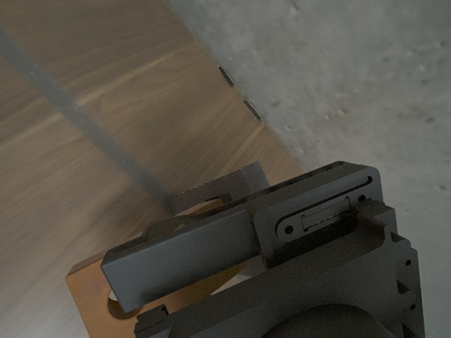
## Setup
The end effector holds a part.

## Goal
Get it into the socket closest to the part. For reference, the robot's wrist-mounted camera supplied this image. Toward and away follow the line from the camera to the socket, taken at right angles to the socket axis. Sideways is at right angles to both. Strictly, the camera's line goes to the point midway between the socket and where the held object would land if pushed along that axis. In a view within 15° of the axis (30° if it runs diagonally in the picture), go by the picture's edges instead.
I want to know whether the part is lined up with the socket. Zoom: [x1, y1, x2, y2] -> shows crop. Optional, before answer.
[0, 58, 280, 338]
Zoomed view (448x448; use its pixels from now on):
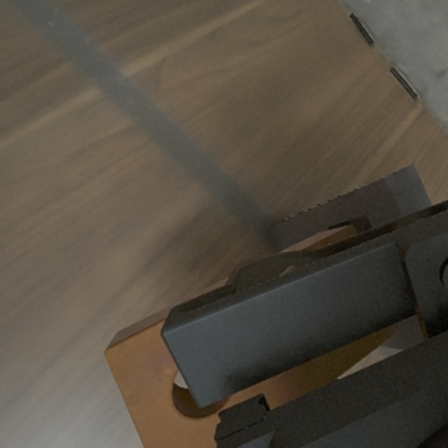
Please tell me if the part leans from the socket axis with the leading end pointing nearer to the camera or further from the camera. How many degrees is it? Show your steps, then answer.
Leading end at x=357, y=276
50 mm back along its center line: x=266, y=331
If it were straight, that would be at x=271, y=334
The difference has a component of 3.4 px further from the camera
At about 0.68 px/mm, that's 3.4 / 0.68 = 5.0 mm
Its back end leans asin(5.0 / 50) = 6° that way, so its leading end points nearer to the camera
Answer: nearer, 6°
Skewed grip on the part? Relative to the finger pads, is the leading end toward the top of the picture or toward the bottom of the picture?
down
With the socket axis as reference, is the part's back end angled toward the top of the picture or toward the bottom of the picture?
up
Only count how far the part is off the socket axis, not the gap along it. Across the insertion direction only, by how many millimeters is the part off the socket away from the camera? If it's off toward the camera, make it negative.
-3.7 mm
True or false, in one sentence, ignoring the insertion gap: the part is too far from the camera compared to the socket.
False, it is not too far from the camera.
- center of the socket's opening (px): x=366, y=268
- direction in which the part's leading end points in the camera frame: [0.79, -0.34, 0.52]
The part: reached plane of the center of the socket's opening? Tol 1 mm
no
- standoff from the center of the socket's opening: 9.5 mm
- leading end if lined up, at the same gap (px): x=353, y=277
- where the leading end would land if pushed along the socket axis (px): x=370, y=267
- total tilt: 6°
